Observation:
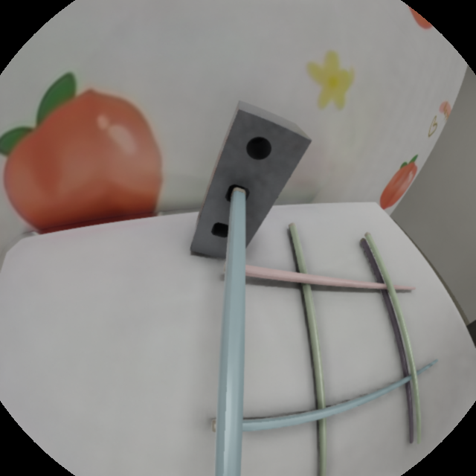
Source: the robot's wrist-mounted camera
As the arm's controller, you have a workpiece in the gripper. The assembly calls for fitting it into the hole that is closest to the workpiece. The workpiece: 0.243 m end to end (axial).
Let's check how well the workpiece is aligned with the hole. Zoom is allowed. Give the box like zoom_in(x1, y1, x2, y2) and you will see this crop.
zoom_in(200, 130, 300, 230)
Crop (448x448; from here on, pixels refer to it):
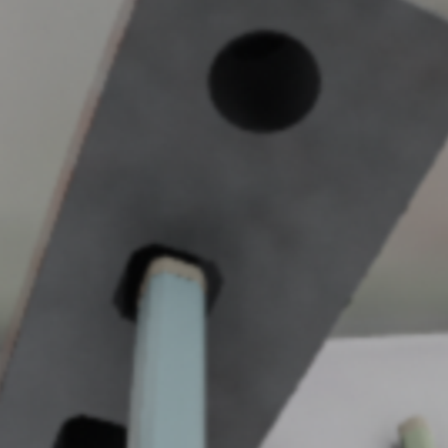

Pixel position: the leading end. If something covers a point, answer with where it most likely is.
[172, 280]

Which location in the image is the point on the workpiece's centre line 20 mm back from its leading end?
[168, 378]

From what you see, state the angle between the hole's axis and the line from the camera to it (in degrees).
34.1

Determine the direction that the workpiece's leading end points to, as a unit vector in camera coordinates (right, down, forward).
[0.02, -0.69, 0.72]

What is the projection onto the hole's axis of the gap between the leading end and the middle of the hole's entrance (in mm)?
4.8

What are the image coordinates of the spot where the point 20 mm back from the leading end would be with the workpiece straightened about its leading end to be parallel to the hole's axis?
[170, 385]

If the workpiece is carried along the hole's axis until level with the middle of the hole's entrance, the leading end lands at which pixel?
[172, 259]

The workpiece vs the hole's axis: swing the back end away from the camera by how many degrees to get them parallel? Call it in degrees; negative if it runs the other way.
2.7

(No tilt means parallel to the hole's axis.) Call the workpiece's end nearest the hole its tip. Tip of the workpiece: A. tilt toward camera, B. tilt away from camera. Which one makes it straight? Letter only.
A

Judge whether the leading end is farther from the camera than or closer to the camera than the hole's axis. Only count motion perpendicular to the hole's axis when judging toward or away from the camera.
closer
